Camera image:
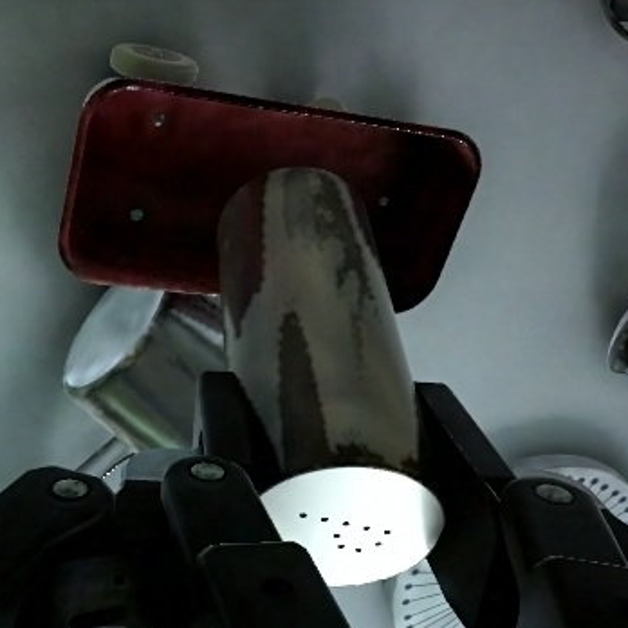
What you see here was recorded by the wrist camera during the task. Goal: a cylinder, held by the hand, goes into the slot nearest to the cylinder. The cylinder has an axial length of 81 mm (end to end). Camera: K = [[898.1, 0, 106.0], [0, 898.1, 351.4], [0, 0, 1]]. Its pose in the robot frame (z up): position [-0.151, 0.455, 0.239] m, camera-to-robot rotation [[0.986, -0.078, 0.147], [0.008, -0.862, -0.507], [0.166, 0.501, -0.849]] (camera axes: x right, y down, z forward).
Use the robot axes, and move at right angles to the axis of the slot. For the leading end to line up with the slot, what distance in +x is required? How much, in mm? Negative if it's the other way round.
0
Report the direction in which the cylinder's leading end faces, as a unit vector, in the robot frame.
[0.21, 0.22, -0.95]
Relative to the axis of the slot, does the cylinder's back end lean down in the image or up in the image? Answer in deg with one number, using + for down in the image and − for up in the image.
13
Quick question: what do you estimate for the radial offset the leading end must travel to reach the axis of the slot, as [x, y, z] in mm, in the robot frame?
[0.4, 0.0, 0.0]
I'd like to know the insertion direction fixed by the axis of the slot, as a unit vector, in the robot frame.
[0.00, 0.00, -1.00]
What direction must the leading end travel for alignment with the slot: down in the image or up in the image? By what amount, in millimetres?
0 mm
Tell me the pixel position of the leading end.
[291, 229]
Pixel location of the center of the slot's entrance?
[274, 209]
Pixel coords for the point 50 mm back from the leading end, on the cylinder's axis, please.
[317, 390]
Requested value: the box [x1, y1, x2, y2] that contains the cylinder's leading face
[216, 165, 366, 287]
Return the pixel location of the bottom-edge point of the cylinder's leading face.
[282, 287]
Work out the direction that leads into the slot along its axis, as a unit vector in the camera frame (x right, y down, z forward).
[-0.17, -0.50, 0.85]
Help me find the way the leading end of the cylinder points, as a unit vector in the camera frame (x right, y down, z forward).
[0.05, -0.68, 0.73]
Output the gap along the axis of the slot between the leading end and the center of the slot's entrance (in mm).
12 mm
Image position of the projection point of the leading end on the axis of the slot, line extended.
[292, 229]
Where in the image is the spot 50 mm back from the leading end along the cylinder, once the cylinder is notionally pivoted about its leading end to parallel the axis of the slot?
[388, 340]
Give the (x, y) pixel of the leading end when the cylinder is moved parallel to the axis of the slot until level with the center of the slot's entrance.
[273, 209]
